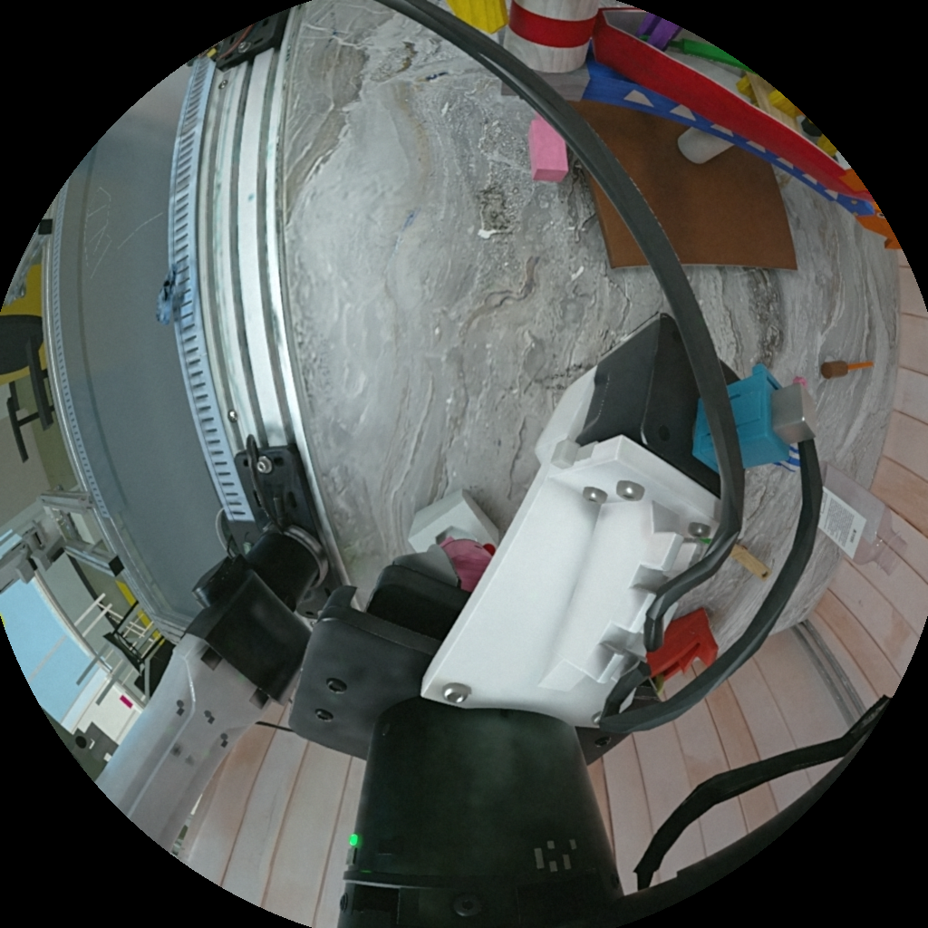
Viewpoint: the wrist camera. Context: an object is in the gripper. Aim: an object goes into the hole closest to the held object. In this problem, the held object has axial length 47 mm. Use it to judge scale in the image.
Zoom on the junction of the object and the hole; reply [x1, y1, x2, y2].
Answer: [390, 500, 510, 620]
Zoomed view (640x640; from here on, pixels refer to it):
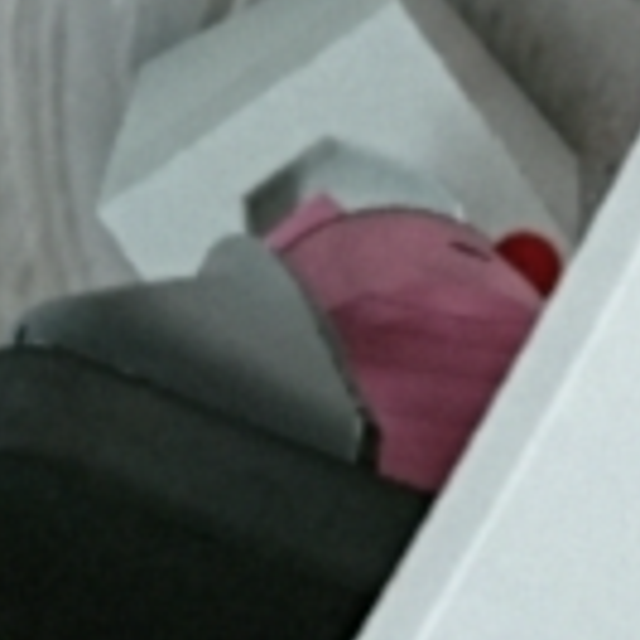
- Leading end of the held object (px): [370, 313]
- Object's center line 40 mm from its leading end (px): [419, 440]
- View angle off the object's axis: 18°
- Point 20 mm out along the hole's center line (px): [373, 313]
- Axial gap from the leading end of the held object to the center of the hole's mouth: 27 mm
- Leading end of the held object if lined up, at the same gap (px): [378, 331]
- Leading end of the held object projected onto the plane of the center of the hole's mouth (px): [352, 248]
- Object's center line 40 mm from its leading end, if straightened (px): [407, 446]
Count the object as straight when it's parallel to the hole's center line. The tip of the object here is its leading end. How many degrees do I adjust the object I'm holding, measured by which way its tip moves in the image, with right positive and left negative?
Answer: 2°
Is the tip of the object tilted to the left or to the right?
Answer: The tip is tilted to the left.
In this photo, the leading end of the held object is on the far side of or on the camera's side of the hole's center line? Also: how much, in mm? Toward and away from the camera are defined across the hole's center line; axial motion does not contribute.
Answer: Camera's side, 2 mm
